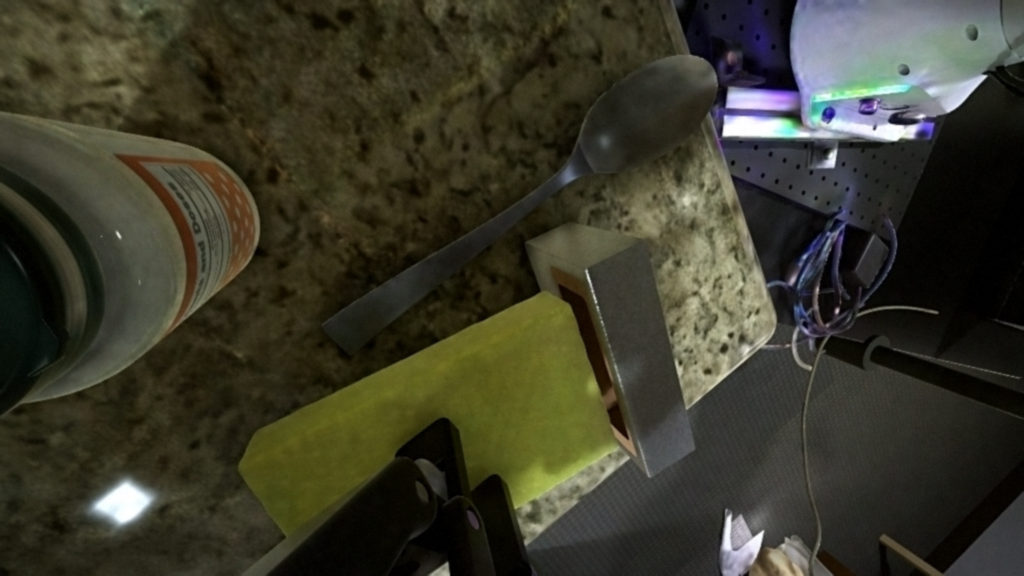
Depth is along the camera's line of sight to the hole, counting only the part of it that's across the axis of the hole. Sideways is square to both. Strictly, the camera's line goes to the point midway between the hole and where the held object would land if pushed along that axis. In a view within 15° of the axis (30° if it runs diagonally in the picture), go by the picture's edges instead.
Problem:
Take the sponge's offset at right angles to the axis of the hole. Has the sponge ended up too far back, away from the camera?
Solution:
No
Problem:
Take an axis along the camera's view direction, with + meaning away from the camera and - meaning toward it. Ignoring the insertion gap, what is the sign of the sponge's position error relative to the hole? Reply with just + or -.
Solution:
-
